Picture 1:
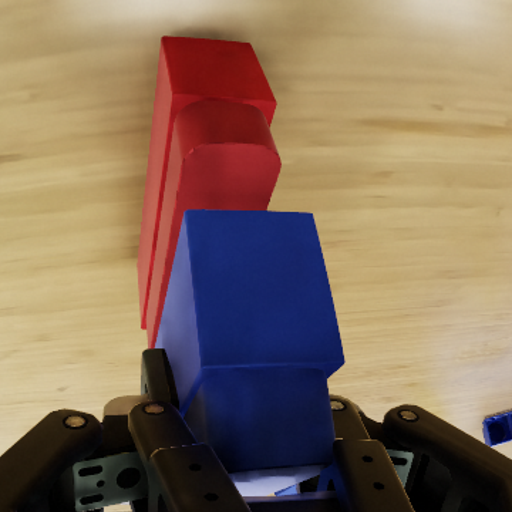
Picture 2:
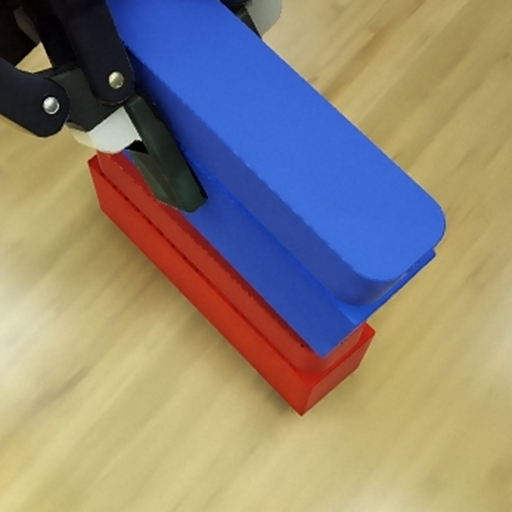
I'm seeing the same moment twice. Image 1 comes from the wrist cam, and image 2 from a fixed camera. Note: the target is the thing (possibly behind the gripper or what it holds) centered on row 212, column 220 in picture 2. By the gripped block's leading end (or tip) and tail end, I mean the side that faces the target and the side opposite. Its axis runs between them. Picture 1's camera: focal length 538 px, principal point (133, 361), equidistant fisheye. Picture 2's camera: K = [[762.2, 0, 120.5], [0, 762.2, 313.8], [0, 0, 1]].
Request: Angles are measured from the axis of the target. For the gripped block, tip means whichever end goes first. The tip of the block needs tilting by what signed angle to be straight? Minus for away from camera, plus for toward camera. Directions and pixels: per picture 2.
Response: +6°
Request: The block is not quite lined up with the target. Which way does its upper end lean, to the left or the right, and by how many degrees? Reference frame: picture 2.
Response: To the right, 6°
